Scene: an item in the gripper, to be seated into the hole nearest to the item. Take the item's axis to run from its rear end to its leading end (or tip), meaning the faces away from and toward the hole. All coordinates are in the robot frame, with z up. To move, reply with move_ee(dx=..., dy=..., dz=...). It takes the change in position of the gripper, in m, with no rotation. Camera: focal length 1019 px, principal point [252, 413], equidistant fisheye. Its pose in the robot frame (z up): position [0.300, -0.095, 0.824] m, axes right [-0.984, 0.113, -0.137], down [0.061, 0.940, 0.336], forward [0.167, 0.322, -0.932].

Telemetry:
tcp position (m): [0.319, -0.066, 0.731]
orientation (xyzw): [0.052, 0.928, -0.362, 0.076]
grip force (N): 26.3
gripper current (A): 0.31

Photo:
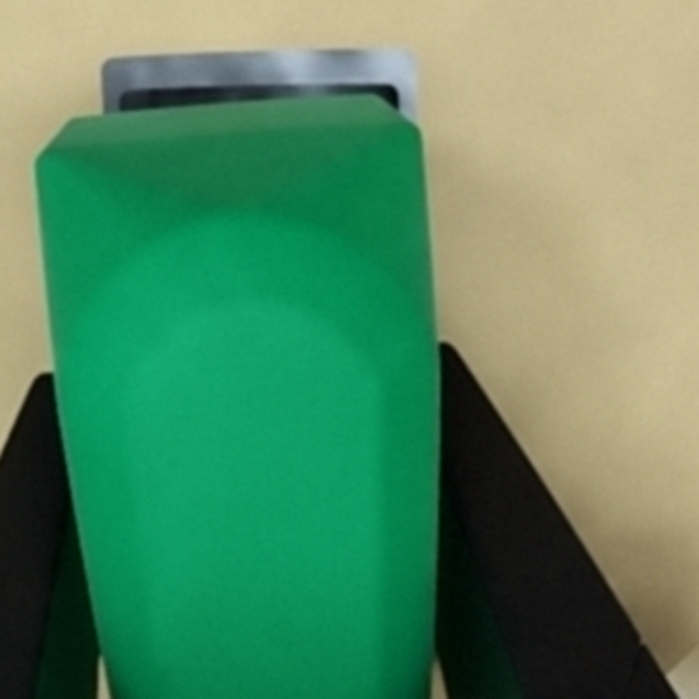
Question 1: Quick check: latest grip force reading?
26.3 N

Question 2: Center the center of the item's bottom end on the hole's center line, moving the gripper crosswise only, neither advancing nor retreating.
move_ee(dx=0.000, dy=0.000, dz=0.000)

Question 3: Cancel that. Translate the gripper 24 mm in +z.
move_ee(dx=0.000, dy=0.000, dz=0.024)
